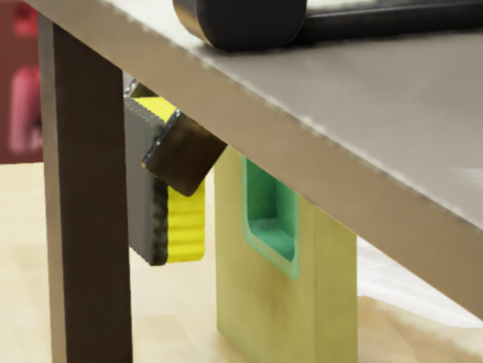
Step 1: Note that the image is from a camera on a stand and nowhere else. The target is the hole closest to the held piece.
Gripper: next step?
Move the held piece 2 mm down in the image and 1 mm towards the camera. Then slide it straight in.

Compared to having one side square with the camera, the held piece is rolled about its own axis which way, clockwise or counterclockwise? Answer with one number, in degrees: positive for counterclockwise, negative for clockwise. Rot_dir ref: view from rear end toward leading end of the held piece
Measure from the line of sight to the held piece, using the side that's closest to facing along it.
-14
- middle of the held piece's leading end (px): [184, 177]
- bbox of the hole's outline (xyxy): [245, 91, 294, 265]
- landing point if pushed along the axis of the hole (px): [267, 169]
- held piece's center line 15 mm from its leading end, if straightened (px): [144, 180]
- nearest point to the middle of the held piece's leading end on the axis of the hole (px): [186, 184]
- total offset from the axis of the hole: 3 mm
